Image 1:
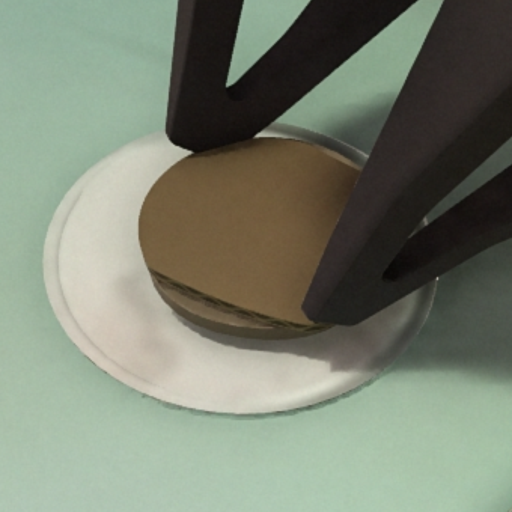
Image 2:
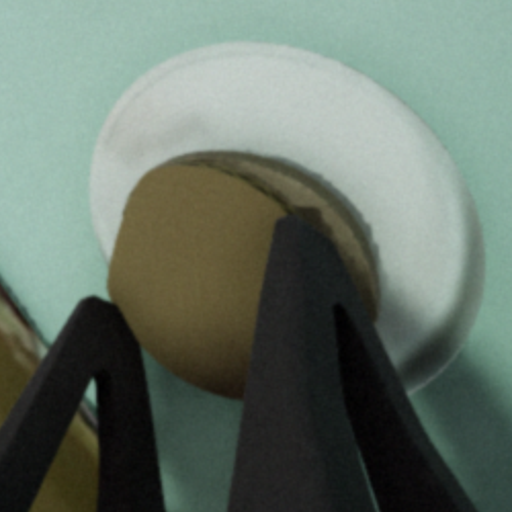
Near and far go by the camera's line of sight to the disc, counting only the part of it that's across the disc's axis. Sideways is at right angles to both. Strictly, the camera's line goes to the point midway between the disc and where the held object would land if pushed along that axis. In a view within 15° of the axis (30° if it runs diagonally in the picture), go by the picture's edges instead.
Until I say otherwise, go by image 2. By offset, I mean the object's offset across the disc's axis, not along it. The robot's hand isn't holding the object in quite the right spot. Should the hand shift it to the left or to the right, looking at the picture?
It should shift it to the right.
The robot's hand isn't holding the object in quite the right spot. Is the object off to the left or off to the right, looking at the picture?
It's off to the left.
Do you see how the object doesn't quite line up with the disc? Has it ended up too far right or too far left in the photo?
It's ended up too far left.
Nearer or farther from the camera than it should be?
farther
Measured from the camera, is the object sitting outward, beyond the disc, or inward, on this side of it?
Outward
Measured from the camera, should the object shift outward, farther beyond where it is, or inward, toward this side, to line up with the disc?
Inward
